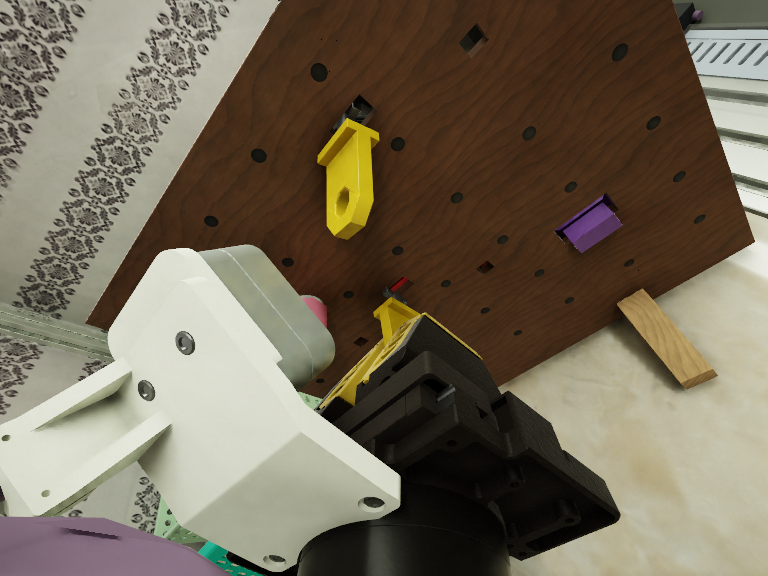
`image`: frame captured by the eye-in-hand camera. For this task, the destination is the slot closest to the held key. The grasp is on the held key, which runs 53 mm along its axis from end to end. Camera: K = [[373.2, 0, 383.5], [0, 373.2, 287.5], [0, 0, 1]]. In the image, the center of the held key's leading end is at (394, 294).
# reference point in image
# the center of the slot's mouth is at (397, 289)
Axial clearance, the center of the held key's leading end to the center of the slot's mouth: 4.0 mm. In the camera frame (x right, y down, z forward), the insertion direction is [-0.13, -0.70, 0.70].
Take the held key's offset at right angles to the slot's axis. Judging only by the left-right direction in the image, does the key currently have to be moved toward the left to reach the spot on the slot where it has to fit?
No
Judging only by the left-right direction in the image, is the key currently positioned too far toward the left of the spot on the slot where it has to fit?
Yes
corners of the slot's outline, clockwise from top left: (381, 294), (403, 276), (414, 283), (392, 301)
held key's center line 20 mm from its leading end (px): (399, 320)
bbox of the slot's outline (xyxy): [381, 276, 414, 301]
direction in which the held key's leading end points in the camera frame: [-0.12, -0.67, 0.74]
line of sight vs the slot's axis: 45.8°
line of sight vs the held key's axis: 44.0°
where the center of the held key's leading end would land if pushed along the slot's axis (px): (393, 289)
